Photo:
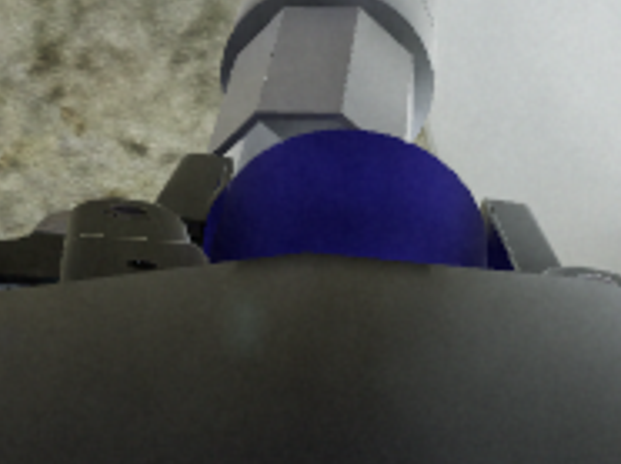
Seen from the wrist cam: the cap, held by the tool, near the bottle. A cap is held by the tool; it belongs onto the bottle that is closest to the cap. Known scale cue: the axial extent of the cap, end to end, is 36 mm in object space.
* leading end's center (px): (349, 248)
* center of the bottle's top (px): (304, 199)
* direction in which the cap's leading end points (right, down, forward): [0.08, -0.63, 0.77]
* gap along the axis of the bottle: 15 mm
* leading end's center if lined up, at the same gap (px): (292, 261)
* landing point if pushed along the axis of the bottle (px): (356, 186)
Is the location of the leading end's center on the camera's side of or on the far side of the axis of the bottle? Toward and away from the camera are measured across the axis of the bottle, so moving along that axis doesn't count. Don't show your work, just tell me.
camera's side
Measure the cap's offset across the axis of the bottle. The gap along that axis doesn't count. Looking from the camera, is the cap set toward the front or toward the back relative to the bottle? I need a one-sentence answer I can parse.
It is set toward the front.
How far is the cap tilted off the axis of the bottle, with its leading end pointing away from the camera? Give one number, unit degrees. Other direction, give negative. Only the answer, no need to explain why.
+1
